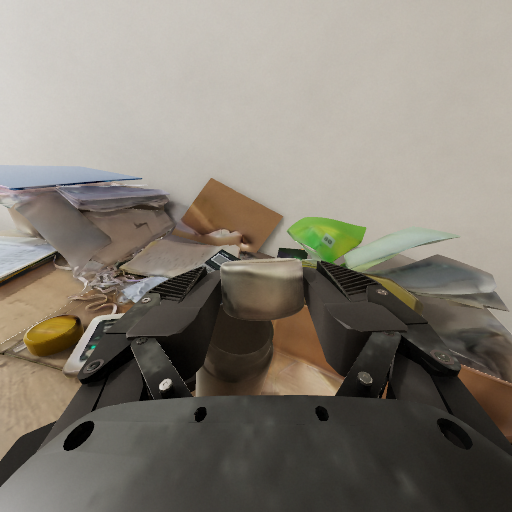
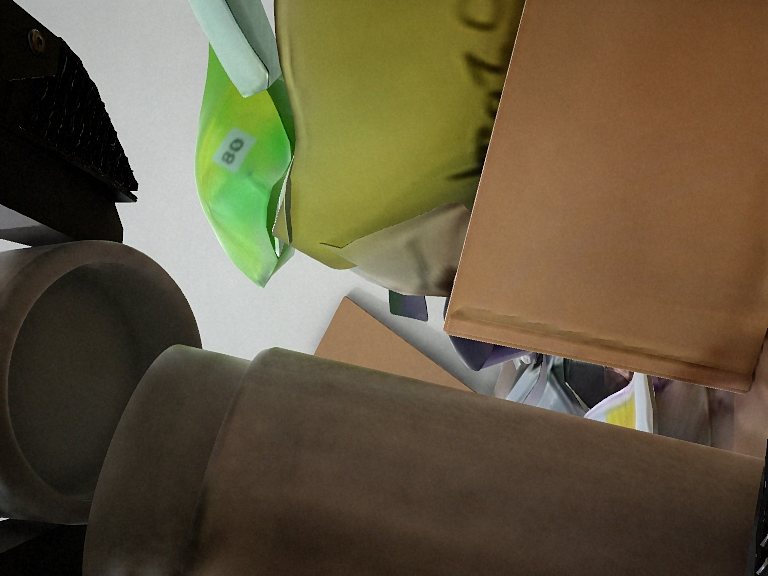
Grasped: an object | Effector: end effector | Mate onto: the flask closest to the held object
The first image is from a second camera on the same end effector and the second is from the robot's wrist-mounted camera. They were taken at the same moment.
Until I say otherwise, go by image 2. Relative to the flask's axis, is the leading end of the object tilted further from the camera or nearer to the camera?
nearer

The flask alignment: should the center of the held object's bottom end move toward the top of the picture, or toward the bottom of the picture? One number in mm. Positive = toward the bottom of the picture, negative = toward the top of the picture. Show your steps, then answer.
Leading end at [115, 378], flask at [146, 473]
Gap along the axis ≈ 14.7 mm
Pushed straight on, it lands at [179, 392]
Its miss has a component of 85.6 px toward the top of the picture
Scale that way ≈ 4.88 px/mm
Offset = 85.6 / 4.88 = 17.5 mm
Final answer: +17.5

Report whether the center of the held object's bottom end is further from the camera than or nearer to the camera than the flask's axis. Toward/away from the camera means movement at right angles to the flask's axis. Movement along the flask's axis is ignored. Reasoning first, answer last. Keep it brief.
Image 2: leading end at [115, 378], flask at [146, 473]
Image 1: leading end at [263, 305], flask at [239, 325]
Let g be the gap along the axis, d the offset away from image 2's camera, and s the offset downward in image 2
s ≈ -17.5 mm
In image 2 it looks 12.5 mm out along the axis: 0.96 g - 0.29 d - 0.02 s = 12.5
In image 1 it looks 16.5 mm out along the axis: 0.67 g + 0.74 d - 0.12 s = 16.5
Solving: g = 14.6 mm, d = 6.3 mm
Final answer: further

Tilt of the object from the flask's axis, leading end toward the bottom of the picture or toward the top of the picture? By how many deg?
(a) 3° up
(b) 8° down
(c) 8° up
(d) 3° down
c
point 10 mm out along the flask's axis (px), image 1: [240, 316]
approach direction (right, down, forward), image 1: [-0.15, 0.89, 0.44]
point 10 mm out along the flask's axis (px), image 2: [100, 462]
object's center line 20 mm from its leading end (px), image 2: [52, 378]
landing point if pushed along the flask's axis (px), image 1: [260, 319]
